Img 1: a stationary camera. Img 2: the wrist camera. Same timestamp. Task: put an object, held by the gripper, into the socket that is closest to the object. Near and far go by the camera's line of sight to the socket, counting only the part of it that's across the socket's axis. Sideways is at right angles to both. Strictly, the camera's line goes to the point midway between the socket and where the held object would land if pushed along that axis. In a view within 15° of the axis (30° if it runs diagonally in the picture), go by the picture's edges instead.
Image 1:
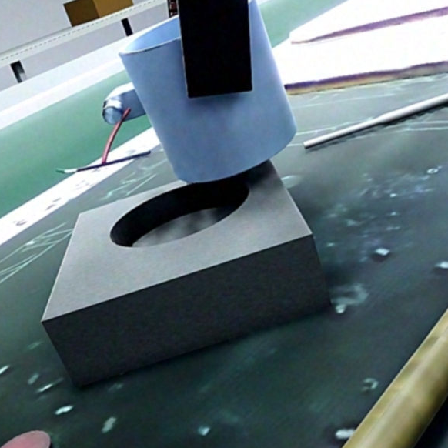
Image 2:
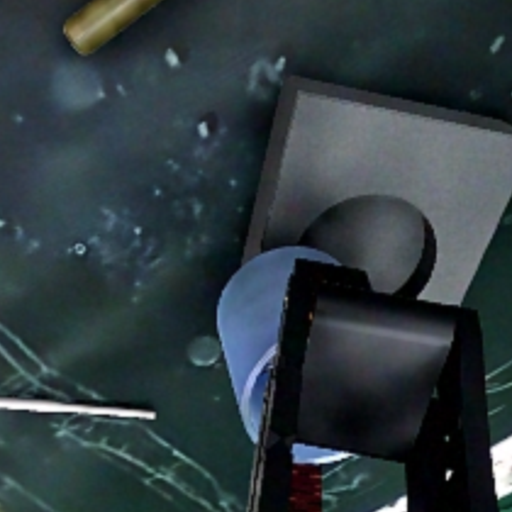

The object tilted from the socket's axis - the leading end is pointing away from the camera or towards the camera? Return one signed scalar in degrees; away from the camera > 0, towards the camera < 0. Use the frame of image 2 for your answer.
1
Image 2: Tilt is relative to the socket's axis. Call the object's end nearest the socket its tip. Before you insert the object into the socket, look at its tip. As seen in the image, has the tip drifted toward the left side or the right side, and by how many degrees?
The left side, 6 degrees
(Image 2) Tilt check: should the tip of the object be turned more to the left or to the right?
right
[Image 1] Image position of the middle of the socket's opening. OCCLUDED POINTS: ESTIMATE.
[178, 210]
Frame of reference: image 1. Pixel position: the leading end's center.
[234, 149]
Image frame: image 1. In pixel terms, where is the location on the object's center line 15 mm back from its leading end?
[222, 117]
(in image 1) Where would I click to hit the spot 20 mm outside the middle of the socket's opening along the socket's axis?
[162, 165]
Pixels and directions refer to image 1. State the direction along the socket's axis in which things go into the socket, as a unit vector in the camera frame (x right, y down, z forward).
[0.30, 0.85, 0.43]
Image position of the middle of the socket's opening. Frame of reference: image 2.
[364, 265]
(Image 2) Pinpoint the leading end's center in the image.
[286, 311]
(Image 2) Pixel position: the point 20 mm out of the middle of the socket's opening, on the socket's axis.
[378, 290]
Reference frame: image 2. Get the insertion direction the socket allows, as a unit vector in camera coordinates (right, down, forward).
[-0.12, -0.55, 0.83]
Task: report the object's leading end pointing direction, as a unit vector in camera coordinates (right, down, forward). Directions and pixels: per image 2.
[-0.21, -0.49, 0.85]
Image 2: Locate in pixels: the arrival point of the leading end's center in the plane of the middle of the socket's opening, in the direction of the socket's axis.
[282, 296]
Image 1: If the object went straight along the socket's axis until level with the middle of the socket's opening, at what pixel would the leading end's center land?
[242, 174]
